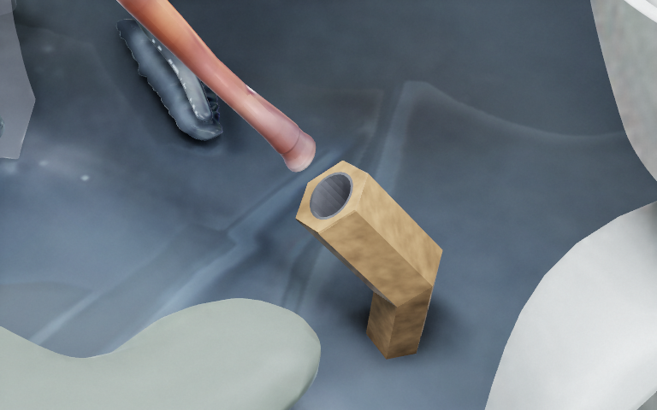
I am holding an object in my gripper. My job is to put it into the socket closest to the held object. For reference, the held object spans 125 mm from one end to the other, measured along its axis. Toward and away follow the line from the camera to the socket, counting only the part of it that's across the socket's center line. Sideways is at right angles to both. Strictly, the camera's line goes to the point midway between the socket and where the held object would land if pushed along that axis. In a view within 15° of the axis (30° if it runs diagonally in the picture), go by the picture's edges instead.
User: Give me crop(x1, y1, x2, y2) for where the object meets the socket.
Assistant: crop(220, 60, 440, 280)
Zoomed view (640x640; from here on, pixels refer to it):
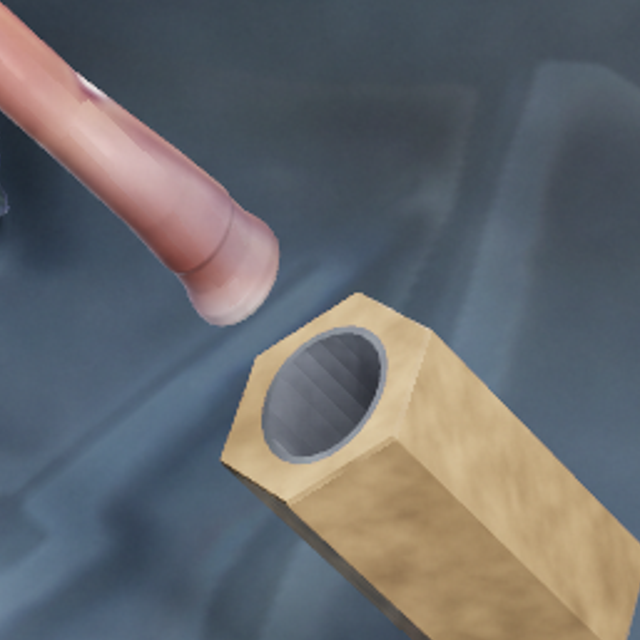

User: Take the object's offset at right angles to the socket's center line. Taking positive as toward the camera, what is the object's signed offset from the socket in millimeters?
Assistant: +5.3 mm

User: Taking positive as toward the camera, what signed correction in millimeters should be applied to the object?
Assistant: -5.3 mm
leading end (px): (245, 283)
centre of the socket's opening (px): (322, 394)
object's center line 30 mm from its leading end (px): (38, 82)
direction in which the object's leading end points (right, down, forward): [0.58, 0.55, 0.60]
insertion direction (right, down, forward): [0.57, 0.55, 0.60]
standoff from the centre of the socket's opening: 19.1 mm
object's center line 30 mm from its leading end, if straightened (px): (39, 81)
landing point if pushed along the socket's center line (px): (364, 400)
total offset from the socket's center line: 5.8 mm
